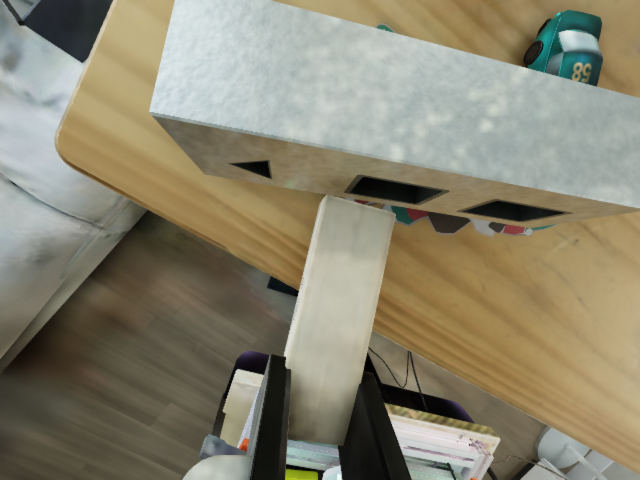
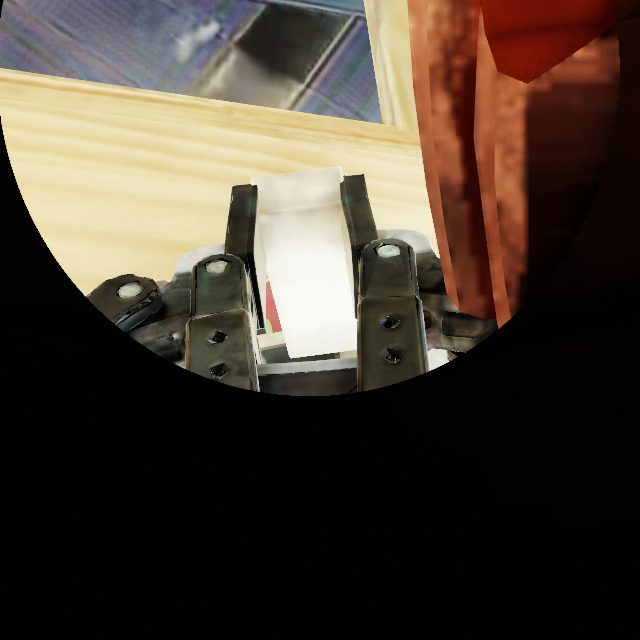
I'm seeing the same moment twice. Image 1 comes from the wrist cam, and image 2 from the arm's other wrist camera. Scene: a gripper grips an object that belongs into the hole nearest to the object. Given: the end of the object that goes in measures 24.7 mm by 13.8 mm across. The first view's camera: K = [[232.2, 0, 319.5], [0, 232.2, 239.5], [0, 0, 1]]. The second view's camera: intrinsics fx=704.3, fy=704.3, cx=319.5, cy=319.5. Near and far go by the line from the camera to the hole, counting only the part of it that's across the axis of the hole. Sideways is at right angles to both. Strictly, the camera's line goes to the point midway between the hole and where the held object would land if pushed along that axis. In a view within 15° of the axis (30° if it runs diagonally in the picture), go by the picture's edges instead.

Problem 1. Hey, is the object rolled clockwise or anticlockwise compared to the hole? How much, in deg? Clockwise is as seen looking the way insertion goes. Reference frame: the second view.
clockwise, 1 deg
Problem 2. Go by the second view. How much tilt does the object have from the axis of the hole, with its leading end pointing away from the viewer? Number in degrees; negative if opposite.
-2
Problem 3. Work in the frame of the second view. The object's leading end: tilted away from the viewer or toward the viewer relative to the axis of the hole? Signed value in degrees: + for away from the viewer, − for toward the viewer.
-2
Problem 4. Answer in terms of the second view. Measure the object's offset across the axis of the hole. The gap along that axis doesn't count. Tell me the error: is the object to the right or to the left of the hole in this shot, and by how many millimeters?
To the right, 12 millimeters
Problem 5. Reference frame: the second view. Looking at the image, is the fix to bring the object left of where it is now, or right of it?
The fix is to bring it left.
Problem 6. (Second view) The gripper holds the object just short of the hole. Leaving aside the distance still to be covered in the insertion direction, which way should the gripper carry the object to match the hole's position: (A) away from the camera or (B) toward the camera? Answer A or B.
B
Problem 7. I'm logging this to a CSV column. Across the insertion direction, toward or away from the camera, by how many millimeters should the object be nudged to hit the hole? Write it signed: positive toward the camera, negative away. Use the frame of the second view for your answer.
2
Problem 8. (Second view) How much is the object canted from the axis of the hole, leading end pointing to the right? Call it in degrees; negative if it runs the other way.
-6
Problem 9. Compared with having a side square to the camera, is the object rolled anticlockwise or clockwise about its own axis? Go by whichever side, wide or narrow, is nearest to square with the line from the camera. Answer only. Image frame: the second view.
clockwise
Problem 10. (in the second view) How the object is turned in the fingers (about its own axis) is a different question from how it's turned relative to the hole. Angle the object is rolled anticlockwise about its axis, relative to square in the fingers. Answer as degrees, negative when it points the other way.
2
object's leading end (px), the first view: x=356, y=207
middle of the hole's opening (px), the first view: x=392, y=191
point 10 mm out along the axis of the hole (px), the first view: x=390, y=220
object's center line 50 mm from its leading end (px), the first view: x=324, y=349
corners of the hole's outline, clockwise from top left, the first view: x=362, y=176, x=443, y=190, x=416, y=204, x=349, y=192
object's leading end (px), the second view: x=323, y=337
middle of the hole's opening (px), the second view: x=297, y=363
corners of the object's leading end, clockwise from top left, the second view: x=286, y=325, x=355, y=316, x=360, y=350, x=289, y=359
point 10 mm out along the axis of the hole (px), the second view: x=291, y=351
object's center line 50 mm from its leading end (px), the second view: x=307, y=249
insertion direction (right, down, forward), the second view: [0.19, 0.47, 0.86]
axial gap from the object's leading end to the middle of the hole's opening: 6 mm
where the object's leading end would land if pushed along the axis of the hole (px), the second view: x=326, y=345
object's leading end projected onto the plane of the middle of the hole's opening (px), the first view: x=357, y=191
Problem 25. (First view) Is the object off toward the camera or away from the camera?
away from the camera
